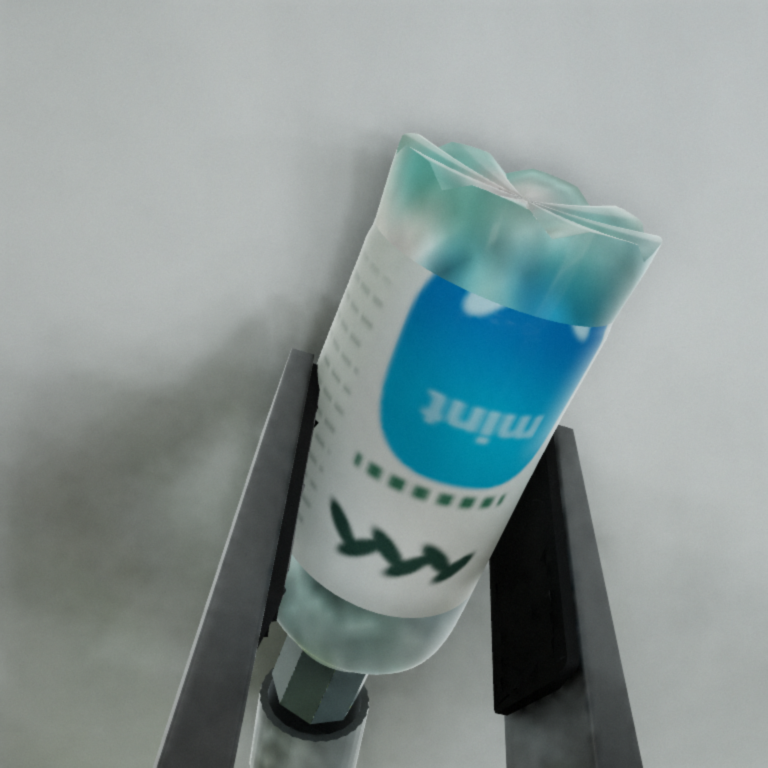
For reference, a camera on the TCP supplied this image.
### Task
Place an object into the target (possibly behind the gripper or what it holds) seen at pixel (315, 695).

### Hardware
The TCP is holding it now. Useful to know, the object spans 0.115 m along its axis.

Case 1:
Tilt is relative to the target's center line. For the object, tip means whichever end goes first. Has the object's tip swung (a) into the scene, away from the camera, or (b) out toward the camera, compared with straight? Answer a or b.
a
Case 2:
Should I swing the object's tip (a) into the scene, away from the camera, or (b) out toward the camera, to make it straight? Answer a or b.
b
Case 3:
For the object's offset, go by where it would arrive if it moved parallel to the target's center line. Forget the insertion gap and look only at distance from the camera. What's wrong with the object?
Too close to the camera.
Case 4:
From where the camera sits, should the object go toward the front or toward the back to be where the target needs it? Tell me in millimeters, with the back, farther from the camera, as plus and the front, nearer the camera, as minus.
+2 mm
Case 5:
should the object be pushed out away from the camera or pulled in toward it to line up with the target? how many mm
pushed out away from the camera, 2 mm
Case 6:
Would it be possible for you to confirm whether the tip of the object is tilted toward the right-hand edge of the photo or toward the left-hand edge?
It is tilted toward the left-hand edge.
